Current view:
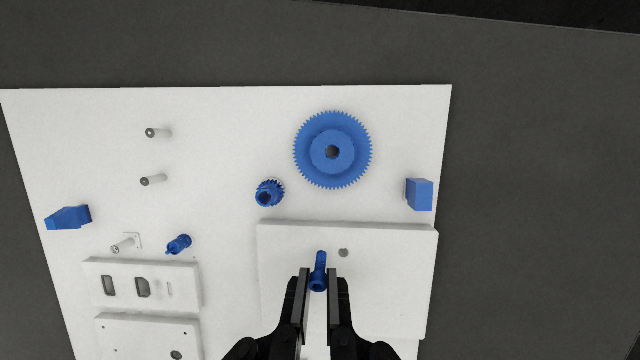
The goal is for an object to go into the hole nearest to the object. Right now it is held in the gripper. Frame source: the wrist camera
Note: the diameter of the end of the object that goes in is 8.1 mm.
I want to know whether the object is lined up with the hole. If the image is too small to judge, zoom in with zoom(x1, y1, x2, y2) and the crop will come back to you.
zoom(280, 210, 380, 310)
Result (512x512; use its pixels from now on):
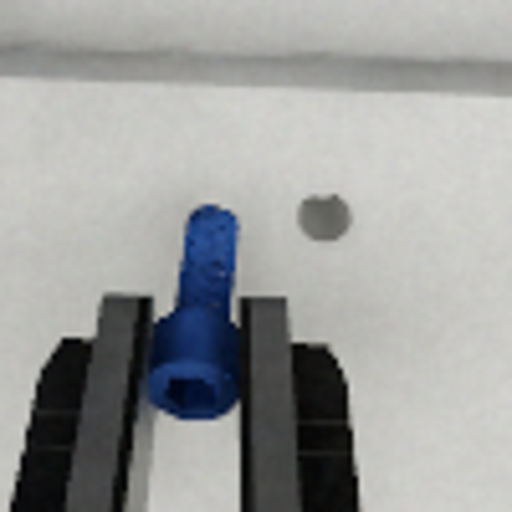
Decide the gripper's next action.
Swing the object's back end 17° towards the camera, pivoting on its leading end. Move the object 17.6 mm right and 5.1 mm away from the camera. Then guide it straight in.
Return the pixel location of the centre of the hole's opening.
(324, 217)
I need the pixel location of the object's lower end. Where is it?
(213, 221)
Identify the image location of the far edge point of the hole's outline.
(323, 242)
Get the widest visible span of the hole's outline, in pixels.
54 px
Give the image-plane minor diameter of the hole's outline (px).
49 px
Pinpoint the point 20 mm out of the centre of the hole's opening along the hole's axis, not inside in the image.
(329, 293)
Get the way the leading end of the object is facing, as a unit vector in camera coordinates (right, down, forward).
[0.10, -0.47, 0.87]
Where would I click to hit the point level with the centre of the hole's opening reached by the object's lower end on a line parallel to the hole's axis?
(217, 185)
